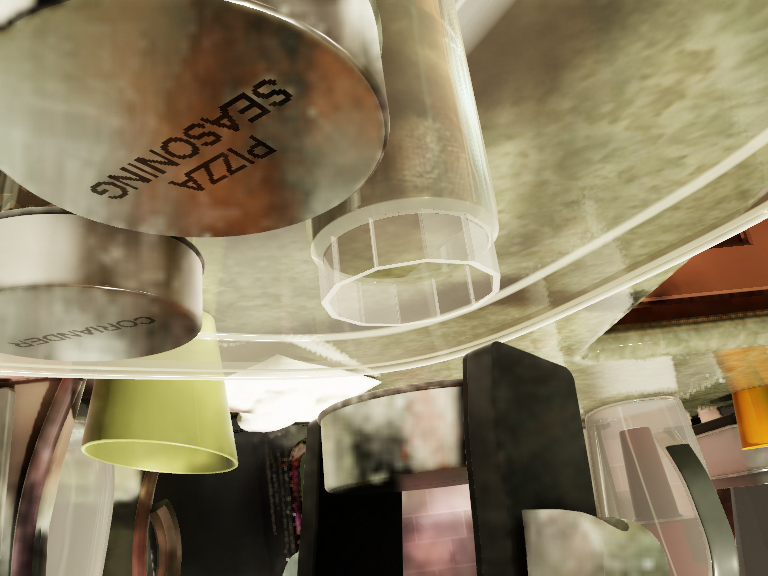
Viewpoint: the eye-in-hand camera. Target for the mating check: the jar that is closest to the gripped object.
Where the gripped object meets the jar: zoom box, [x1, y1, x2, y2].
[210, 176, 610, 576]
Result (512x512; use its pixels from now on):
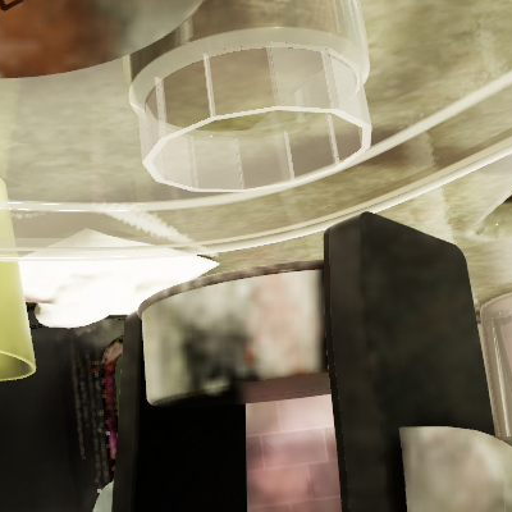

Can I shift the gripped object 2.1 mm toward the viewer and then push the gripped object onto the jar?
Yes. It's already straight, so go ahead.
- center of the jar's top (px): (258, 155)
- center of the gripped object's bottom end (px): (281, 295)
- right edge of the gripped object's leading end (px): (426, 277)
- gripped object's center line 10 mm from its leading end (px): (290, 361)
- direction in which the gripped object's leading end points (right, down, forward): [-0.10, -0.92, 0.38]
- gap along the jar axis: 22.7 mm
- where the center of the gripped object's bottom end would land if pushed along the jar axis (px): (262, 159)
